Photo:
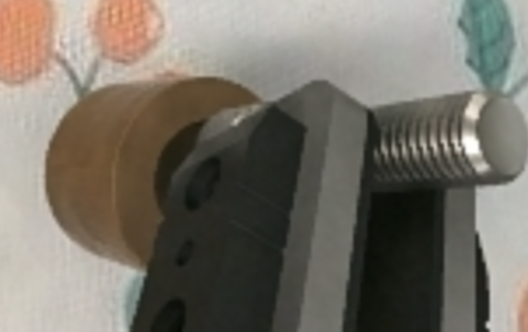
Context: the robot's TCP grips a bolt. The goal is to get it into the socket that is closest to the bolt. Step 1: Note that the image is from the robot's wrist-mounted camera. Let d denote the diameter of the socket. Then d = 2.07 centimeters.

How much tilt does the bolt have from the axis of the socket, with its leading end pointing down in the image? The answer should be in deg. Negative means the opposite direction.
6
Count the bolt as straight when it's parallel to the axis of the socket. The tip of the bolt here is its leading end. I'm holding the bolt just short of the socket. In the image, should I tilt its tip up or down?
Up
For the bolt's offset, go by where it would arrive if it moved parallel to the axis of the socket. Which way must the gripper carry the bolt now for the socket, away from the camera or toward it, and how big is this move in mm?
Away from the camera, 9.0 mm.
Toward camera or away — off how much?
9.0 mm toward the camera.
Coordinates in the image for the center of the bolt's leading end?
(236, 163)
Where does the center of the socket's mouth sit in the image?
(209, 181)
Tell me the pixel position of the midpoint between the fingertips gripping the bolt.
(337, 200)
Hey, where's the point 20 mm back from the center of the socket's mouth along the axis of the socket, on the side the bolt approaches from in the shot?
(271, 189)
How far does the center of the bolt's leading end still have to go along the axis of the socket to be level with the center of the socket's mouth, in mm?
23.9 mm
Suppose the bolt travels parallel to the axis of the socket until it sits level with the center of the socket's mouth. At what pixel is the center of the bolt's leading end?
(164, 156)
